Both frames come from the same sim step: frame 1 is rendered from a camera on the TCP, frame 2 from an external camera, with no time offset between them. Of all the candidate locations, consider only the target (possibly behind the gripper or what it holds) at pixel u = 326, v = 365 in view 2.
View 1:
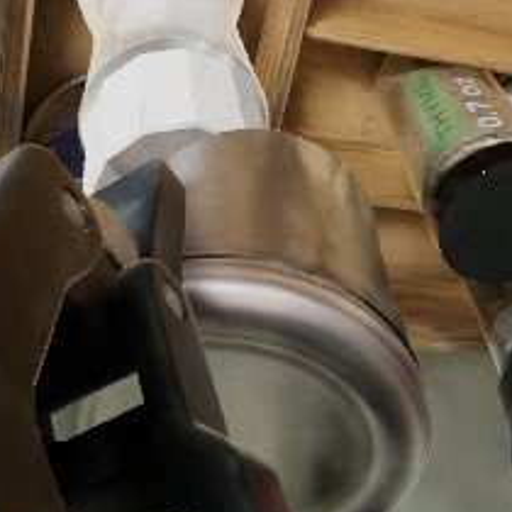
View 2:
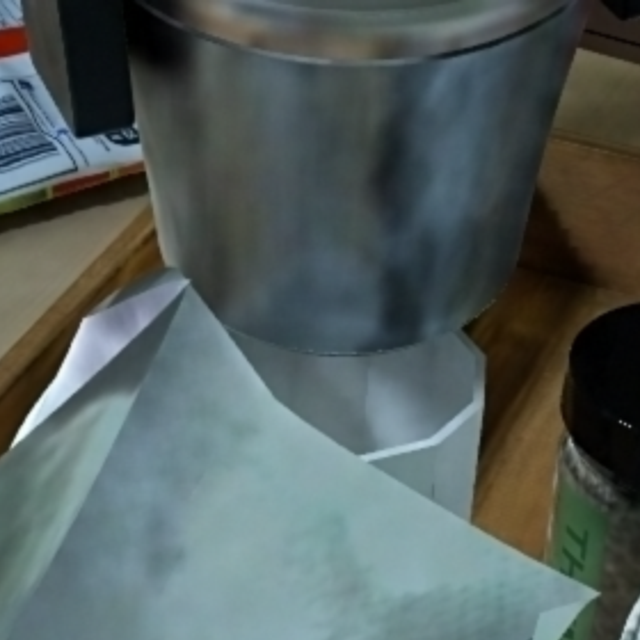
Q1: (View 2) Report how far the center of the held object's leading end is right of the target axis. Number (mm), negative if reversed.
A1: 0.6

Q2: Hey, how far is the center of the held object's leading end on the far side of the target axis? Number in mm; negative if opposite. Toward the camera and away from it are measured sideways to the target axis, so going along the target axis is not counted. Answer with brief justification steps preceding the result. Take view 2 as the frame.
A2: View 2: leading end at x=340, y=230, target at x=326, y=365
View 1: leading end at x=258, y=230, target at x=182, y=208
Let g be the gap along the axis, d the offset away from view 2's camera, and s the offset to the right in view 2
s ≈ 0.6 mm
In view 2 it looks 18.1 mm out along the axis: 0.83 g + 0.56 d = 18.1
In view 1 it looks 15.1 mm across the axis (right is positive): 1.0 d + 0.08 s = 15.1
Solving: g = 11.7 mm, d = 15.1 mm
Answer: 15.1

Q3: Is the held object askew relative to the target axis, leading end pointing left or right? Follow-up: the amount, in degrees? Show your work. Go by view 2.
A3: Leading end at x=340, y=230
30 mm back along its center line: x=345, y=49
If it were straight, that would be at x=353, y=25
The difference has a component of 6.8 px left
At about 8.01 px/mm, that's 6.8 / 8.01 = 0.8 mm
Its tail end leans asin(0.8 / 30) = 2° that way, so its leading end points right
Answer: 2 degrees right

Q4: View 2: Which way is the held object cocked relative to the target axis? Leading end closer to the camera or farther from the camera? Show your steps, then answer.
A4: Leading end at x=340, y=230
30 mm back along its center line: x=345, y=49
If it were straight, that would be at x=353, y=25
The difference has a component of 20.8 px closer to the camera
At about 3.54 px/mm, that's 20.8 / 3.54 = 5.9 mm
Its tail end leans asin(5.9 / 30) = 11° that way, so its leading end points farther from the camera
Answer: farther
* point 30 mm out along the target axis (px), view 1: x=190, y=295
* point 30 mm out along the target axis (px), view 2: x=340, y=164
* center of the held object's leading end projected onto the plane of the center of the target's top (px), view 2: x=335, y=303
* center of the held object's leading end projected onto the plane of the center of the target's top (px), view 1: x=251, y=199
